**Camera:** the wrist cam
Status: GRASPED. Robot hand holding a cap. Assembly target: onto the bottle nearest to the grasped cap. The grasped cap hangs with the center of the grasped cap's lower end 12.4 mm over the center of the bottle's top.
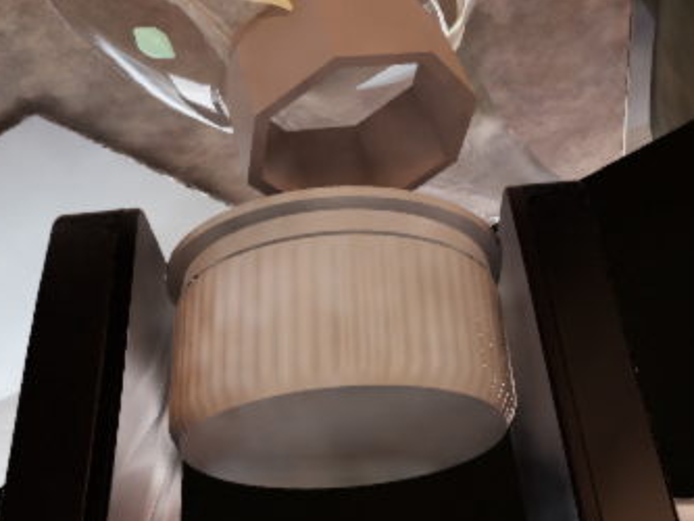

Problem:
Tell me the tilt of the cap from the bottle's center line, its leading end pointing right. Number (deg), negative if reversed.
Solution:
13.5
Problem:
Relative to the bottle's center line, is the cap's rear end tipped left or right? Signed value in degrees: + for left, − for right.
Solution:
13.5
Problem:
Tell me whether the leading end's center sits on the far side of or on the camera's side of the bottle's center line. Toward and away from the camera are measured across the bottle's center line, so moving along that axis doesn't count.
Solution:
far side
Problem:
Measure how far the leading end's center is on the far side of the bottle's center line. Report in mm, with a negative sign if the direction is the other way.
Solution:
1.8
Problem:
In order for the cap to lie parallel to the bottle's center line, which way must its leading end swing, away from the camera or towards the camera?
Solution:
away
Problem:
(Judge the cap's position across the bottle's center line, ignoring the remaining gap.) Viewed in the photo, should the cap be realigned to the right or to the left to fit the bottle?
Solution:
Right
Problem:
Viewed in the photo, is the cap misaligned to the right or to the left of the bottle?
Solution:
Left
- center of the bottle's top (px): [363, 140]
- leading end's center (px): [337, 272]
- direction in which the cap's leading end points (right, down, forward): [-0.09, -0.81, 0.58]
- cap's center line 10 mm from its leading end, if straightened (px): [368, 367]
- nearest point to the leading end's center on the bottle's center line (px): [401, 238]
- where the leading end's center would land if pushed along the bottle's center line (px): [306, 173]
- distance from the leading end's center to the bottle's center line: 6.8 mm
